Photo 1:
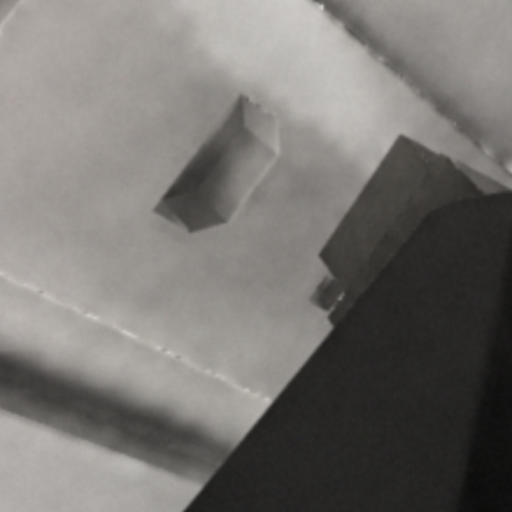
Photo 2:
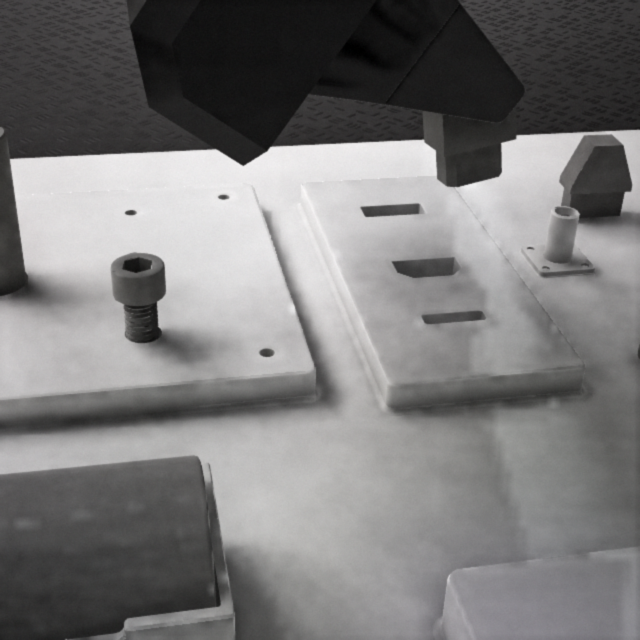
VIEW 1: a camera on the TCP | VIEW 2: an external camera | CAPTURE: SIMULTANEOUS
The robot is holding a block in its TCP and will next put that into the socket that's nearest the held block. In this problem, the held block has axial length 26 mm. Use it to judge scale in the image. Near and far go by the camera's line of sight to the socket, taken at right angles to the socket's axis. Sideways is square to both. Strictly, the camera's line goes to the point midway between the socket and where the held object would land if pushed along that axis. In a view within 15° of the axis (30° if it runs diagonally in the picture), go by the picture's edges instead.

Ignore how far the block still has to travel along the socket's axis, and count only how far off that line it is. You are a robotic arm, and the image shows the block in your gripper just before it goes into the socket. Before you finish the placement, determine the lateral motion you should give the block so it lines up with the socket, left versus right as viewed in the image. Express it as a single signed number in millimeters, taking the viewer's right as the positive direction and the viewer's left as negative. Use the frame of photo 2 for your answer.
-9 mm
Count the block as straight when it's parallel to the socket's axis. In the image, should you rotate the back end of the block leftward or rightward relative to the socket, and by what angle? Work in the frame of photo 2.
Rightward, 8°
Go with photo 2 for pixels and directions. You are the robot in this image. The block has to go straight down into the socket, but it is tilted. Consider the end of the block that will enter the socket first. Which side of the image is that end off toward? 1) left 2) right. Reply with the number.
2
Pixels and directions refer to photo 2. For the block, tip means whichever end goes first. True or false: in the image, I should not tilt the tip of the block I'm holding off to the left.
False
